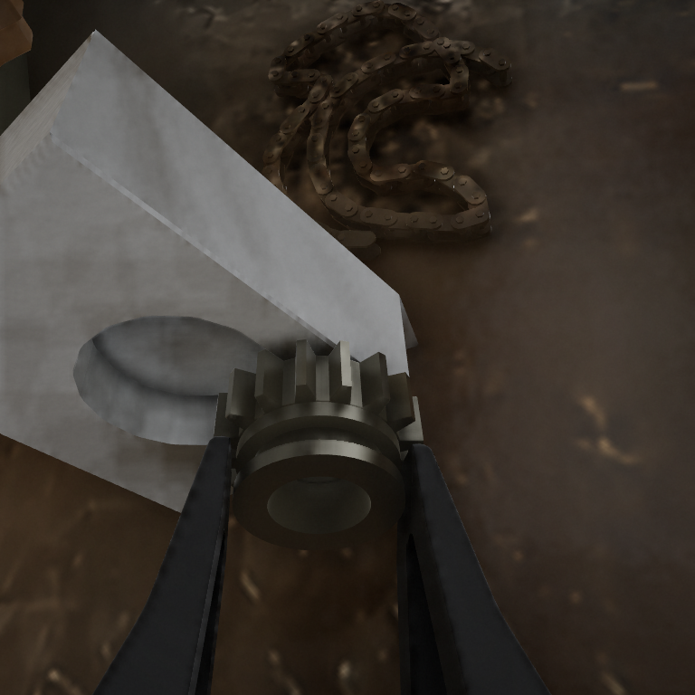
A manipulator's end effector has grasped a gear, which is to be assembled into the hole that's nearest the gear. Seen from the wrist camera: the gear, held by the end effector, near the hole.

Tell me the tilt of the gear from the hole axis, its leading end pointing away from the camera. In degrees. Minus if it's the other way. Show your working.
Leading end at (318, 409)
20 mm back along its center line: (319, 496)
If it were straight, that would be at (319, 500)
The difference has a component of 3.9 px towards the camera
At about 2.91 px/mm, that's 3.9 / 2.91 = 1.3 mm
Its rear end leans asin(1.3 / 20) = 4° that way, so its leading end points away from the camera
Answer: +4
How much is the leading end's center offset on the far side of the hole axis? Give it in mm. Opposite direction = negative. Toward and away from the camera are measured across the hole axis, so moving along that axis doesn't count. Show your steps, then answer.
Leading end at (318, 409), hole at (182, 387)
Gap along the axis ≈ 2.1 mm
Pushed straight in, it lands at (317, 401)
Its miss has a component of 6.0 px away from the camera
Scale that way ≈ 3.15 px/mm
Offset = 6.0 / 3.15 = 1.9 mm
Answer: +1.9
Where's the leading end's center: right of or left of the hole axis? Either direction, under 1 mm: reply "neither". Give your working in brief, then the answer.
Leading end at (318, 409), hole at (182, 387)
Gap along the axis ≈ 2.1 mm
Pushed straight in, it lands at (317, 401)
Its miss has a component of 136.5 px right
Scale that way ≈ 5.19 px/mm
Offset = 136.5 / 5.19 = 26.3 mm
Answer: Right
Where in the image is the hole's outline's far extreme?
(185, 445)
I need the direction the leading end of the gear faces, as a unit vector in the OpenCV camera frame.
[-0.04, -0.70, 0.71]
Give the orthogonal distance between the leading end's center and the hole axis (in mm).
26.4 mm
